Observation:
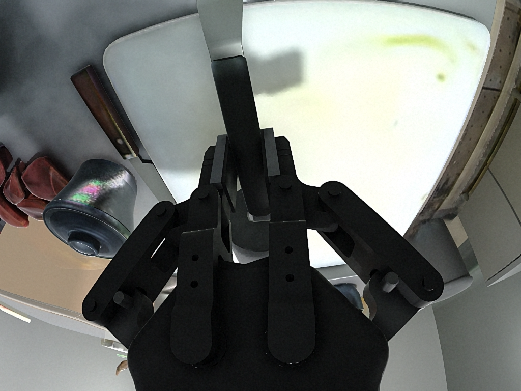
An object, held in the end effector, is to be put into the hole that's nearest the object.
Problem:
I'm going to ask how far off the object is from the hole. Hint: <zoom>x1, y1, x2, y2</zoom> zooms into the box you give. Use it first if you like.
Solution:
<zoom>190, 100, 340, 250</zoom>
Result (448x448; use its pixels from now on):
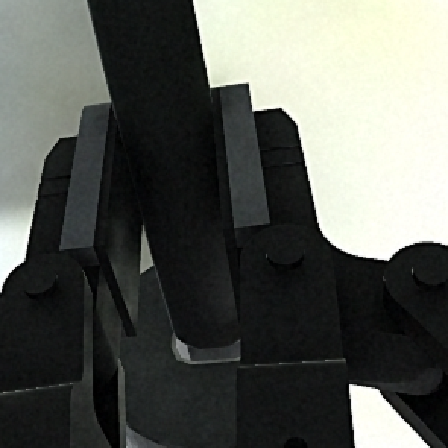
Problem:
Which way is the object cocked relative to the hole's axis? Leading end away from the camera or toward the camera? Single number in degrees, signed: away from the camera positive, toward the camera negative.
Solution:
-4
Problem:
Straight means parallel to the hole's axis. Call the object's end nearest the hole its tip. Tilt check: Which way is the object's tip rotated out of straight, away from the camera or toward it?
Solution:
The tip is rotated 4° toward the camera.
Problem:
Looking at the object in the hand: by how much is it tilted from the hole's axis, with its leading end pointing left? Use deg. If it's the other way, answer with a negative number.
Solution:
-1
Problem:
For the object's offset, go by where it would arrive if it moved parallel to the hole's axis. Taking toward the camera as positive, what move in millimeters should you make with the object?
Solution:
-8.3 mm
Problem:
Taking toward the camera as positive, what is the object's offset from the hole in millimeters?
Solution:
8.3 mm
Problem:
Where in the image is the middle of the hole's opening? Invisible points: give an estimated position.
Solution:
x=214, y=339
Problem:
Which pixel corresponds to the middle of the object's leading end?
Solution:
x=214, y=335
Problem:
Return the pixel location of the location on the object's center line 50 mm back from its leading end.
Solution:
x=174, y=159
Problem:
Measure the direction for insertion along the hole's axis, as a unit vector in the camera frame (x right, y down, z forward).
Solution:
[0.12, 0.62, 0.78]
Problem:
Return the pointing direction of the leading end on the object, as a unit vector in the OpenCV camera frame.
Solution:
[0.14, 0.67, 0.73]
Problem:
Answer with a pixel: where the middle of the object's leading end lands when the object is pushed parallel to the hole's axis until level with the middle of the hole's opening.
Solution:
x=220, y=367
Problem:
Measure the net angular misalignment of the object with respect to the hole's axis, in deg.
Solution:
4°
